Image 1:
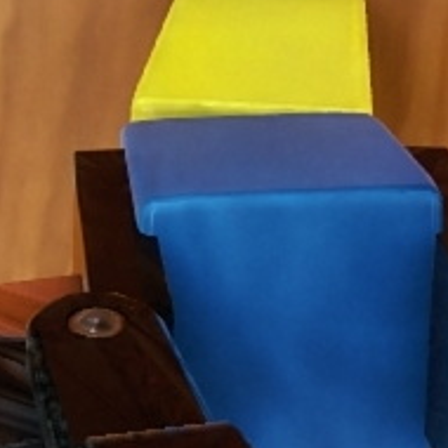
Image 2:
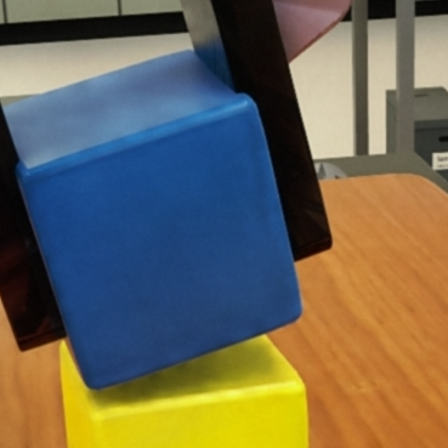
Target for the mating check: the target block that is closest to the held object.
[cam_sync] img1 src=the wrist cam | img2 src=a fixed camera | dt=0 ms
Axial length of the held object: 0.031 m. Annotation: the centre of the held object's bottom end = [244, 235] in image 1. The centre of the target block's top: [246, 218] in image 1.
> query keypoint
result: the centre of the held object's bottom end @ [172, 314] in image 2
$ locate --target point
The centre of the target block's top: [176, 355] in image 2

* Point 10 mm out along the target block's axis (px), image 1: [241, 251]
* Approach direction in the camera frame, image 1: [0.15, -0.31, 0.94]
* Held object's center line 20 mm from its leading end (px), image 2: [135, 180]
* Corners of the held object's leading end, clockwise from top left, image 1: [116, 114], [374, 107], [367, 349], [119, 358]
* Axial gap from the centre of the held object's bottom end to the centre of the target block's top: 6 mm
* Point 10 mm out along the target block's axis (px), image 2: [171, 287]
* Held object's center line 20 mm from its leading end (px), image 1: [272, 298]
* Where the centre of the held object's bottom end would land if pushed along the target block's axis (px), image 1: [248, 214]
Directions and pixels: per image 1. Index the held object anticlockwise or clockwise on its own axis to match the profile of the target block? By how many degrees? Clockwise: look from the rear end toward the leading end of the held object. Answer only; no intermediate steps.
Clockwise, 1°
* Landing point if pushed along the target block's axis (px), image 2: [175, 357]
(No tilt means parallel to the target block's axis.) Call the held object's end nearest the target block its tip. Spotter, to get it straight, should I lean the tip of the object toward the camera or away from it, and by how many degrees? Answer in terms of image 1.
Toward the camera, 5°
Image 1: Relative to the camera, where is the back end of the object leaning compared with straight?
Toward the camera
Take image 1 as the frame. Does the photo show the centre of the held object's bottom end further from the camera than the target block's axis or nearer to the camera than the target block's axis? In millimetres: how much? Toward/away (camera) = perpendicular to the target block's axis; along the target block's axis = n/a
0 mm
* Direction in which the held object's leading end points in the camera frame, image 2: [0.23, 0.87, 0.44]
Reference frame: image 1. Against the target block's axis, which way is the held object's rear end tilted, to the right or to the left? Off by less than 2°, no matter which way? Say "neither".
Right
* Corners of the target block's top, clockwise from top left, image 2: [56, 333], [249, 308], [309, 380], [88, 412]
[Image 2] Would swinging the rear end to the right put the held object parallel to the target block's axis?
Yes
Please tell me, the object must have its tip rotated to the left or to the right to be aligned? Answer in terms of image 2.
To the left.
